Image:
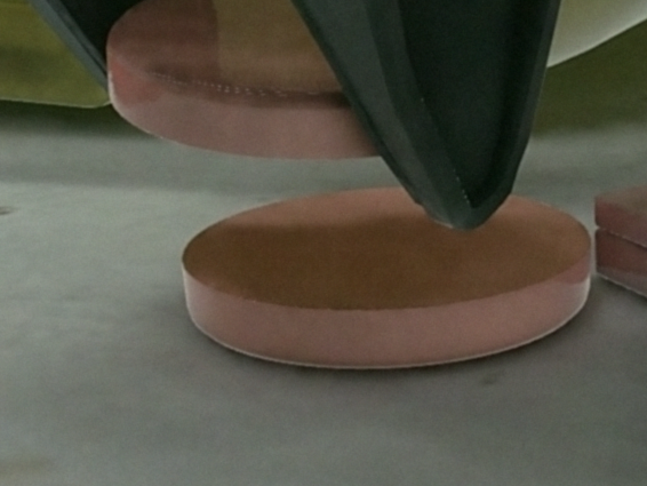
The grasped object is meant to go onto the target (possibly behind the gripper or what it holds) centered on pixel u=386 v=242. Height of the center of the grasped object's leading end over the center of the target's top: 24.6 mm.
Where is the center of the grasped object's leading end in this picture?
[326, 82]
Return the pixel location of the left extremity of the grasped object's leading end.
[110, 86]
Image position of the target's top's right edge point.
[591, 232]
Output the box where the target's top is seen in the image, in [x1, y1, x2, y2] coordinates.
[181, 186, 592, 309]
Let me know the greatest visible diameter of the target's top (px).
412 px
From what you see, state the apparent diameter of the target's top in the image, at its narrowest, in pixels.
122 px
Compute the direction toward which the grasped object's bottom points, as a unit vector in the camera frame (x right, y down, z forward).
[-0.01, 0.94, 0.33]
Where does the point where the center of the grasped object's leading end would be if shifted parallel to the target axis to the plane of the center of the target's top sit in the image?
[334, 259]
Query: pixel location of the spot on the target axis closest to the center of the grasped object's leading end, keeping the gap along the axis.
[379, 69]
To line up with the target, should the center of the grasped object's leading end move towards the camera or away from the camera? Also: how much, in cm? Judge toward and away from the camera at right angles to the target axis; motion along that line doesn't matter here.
Away, 0.7 cm
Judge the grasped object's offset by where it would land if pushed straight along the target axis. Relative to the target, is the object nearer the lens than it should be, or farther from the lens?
Nearer
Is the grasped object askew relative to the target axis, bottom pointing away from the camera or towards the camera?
Away
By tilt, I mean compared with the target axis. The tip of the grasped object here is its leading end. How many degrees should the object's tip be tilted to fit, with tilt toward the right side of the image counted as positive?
2°
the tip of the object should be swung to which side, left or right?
right
